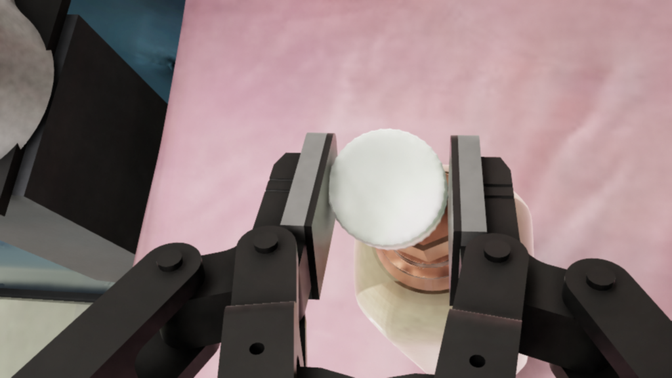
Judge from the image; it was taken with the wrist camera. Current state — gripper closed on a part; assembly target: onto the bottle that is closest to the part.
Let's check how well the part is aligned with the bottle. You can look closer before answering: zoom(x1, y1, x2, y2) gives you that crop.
zoom(310, 80, 520, 290)
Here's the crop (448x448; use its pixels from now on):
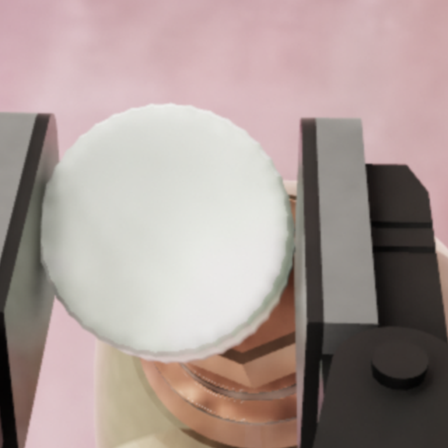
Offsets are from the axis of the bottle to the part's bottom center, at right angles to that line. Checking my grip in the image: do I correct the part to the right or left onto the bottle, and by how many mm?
Right, 6.4 mm
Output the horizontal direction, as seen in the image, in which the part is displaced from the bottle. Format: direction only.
left
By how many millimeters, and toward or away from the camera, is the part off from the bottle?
2.9 mm away from the camera.
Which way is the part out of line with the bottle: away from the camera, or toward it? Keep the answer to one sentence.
It is out of line away from the camera.
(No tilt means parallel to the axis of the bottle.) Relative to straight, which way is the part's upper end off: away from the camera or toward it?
Its upper end is off toward the camera.
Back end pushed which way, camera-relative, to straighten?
Away from the camera.
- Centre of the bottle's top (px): (243, 272)
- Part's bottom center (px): (173, 243)
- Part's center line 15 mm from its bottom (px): (163, 229)
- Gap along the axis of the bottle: 10.9 mm
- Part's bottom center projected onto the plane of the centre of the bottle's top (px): (187, 271)
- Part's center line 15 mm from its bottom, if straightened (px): (152, 198)
